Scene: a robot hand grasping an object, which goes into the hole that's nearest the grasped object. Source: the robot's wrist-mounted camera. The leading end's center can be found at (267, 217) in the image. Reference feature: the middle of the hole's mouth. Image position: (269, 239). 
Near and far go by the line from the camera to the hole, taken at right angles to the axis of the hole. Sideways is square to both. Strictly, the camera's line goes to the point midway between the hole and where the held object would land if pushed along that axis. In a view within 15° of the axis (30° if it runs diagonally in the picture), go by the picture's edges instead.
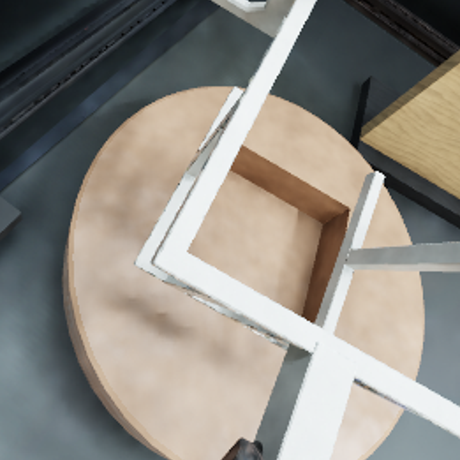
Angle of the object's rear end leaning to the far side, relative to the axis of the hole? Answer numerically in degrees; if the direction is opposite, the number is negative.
-13
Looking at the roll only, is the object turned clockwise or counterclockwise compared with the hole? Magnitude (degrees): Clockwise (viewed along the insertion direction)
0°
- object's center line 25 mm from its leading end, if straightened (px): (303, 190)
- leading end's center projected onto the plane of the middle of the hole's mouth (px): (230, 243)
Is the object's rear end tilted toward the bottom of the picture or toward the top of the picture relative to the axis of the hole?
down
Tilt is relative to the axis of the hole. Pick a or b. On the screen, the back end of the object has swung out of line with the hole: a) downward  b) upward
a
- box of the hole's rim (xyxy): [159, 137, 350, 369]
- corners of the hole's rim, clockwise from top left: (228, 137), (350, 208), (320, 369), (159, 280)
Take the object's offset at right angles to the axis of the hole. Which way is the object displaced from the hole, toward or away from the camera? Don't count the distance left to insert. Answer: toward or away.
toward
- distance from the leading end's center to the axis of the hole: 19.2 mm
